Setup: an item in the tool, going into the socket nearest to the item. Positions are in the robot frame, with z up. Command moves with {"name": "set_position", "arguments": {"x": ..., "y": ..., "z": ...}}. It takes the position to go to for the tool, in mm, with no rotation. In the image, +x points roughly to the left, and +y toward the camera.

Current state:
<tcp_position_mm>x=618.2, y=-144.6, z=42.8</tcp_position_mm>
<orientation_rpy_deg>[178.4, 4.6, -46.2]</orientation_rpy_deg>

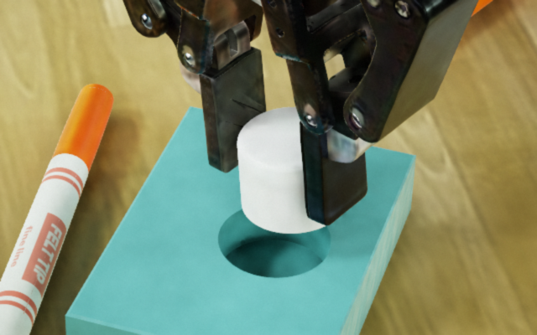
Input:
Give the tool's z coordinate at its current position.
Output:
42.8
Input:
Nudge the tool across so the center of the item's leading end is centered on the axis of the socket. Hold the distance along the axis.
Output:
{"name": "set_position", "arguments": {"x": 624.8, "y": -137.7, "z": 42.8}}
